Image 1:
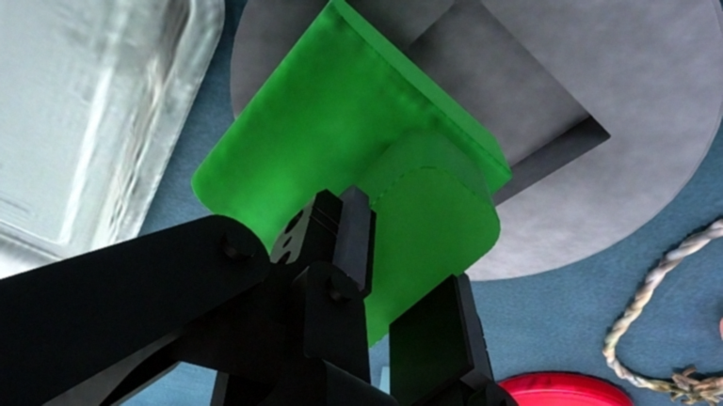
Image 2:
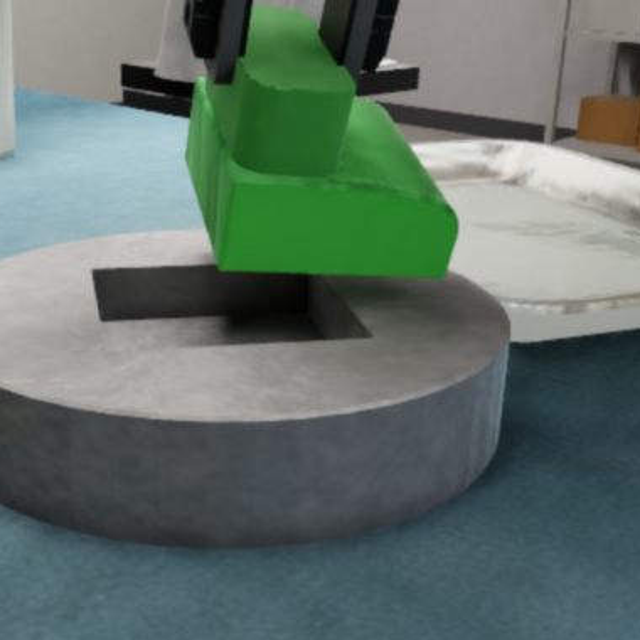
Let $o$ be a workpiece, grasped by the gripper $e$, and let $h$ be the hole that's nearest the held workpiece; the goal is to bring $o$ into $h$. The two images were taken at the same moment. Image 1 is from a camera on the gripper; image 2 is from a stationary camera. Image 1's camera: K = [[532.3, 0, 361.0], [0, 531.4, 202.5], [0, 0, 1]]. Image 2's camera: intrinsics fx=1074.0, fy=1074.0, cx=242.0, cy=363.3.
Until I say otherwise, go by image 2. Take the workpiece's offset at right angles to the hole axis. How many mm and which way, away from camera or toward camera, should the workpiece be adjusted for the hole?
24.2 mm toward the camera.

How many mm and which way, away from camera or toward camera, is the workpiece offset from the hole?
24.2 mm away from the camera.

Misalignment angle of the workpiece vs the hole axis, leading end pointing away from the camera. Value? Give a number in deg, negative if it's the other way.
+14

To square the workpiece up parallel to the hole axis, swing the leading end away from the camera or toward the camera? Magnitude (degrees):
toward, 14 deg

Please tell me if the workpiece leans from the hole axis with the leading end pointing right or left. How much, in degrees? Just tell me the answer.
left, 8 deg

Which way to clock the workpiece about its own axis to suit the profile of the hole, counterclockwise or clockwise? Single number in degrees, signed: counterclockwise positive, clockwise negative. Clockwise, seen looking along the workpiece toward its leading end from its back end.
-1
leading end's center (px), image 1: (348, 148)
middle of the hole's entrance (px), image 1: (457, 134)
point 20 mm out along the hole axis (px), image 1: (456, 173)
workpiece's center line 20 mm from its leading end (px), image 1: (343, 176)
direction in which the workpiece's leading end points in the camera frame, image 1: [0.05, -0.48, 0.87]
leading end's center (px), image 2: (307, 216)
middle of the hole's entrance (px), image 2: (220, 300)
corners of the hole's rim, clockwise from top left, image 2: (90, 268), (309, 260), (374, 338), (105, 351)
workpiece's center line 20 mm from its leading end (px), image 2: (320, 152)
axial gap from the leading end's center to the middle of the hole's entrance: 18.2 mm
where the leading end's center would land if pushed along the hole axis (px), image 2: (304, 276)
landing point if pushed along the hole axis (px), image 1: (357, 115)
